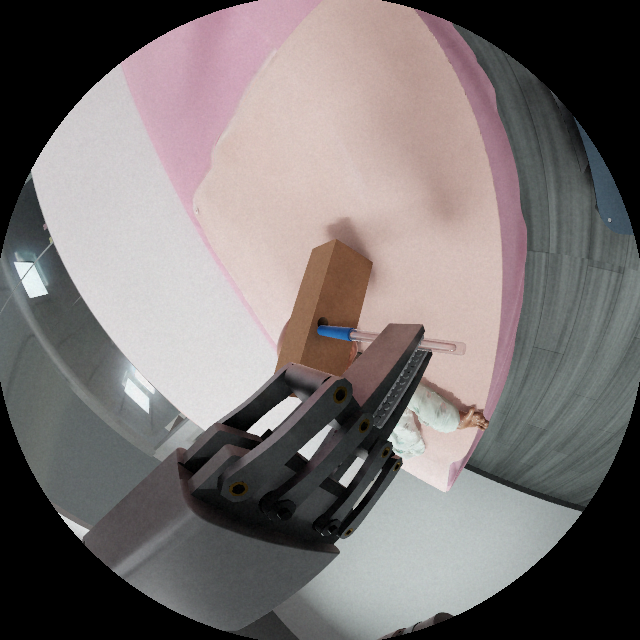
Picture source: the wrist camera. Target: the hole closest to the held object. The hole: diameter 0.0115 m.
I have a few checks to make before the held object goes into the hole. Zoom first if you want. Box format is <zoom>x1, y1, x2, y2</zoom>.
<zoom>270, 270, 370, 370</zoom>
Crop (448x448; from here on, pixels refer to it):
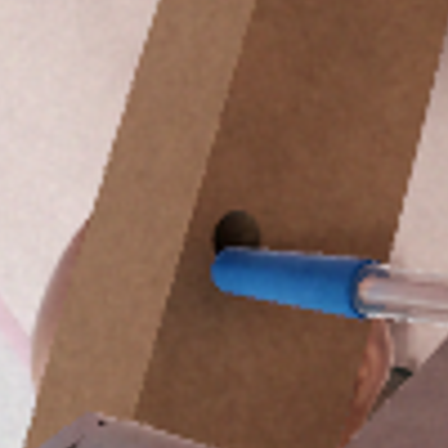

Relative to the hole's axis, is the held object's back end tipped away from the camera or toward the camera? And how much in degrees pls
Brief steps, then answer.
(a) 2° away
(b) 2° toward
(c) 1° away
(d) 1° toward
Leading end at [228, 269]
50 mm back along its center line: [408, 294]
If it were straight, that would be at [401, 293]
The difference has a component of 7.5 px away from the camera
At about 4.67 px/mm, that's 7.5 / 4.67 = 1.6 mm
Its back end leans asin(1.6 / 50) = 2° that way, so its leading end points toward the camera
Answer: a

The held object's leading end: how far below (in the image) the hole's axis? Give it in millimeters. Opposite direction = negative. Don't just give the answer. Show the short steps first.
Leading end at [228, 269], hole at [237, 239]
Gap along the axis ≈ 2.1 mm
Pushed straight in, it lands at [222, 268]
Its miss has a component of 30.9 px down in the image
Scale that way ≈ 5.05 px/mm
Offset = 30.9 / 5.05 = 6.1 mm
Answer: 6.1

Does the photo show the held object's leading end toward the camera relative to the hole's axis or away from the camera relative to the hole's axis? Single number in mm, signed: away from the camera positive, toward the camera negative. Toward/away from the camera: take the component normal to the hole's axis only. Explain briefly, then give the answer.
Leading end at [228, 269], hole at [237, 239]
Gap along the axis ≈ 2.1 mm
Pushed straight in, it lands at [222, 268]
Its miss has a component of 11.3 px toward the camera
Scale that way ≈ 4.24 px/mm
Offset = 11.3 / 4.24 = 2.7 mm
Answer: -2.7

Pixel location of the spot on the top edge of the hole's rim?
[240, 210]

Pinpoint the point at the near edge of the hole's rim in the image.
[212, 236]

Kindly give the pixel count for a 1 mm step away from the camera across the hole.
4.2

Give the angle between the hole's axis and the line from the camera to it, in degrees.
33°
